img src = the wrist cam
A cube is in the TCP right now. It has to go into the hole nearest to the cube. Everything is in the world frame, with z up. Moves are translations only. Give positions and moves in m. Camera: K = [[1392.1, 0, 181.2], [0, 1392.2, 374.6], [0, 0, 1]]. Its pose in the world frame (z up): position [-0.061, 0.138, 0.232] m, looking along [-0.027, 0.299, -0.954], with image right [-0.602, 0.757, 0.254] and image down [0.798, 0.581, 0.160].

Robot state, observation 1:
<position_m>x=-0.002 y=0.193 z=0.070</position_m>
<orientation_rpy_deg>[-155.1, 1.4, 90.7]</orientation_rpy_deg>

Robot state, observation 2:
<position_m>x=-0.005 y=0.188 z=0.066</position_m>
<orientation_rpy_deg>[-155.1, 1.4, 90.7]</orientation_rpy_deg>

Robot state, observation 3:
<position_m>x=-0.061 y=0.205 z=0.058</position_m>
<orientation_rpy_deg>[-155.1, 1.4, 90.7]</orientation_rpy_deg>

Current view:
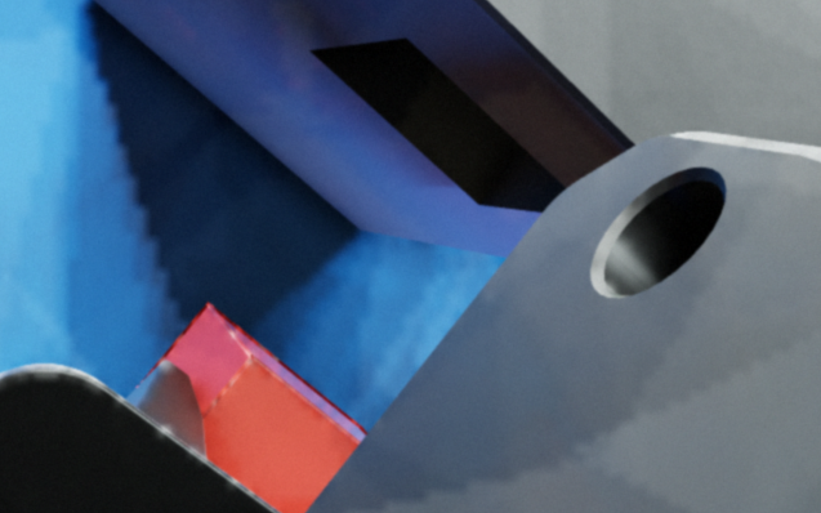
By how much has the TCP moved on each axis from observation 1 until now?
x=-0.059 y=0.012 z=-0.012
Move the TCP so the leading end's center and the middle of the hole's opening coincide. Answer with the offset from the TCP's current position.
x=-0.033 y=-0.014 z=0.017
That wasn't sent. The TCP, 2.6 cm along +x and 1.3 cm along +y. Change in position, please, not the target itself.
x=0.026 y=0.013 z=0.000
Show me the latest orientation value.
[-155.1, 1.4, 90.7]
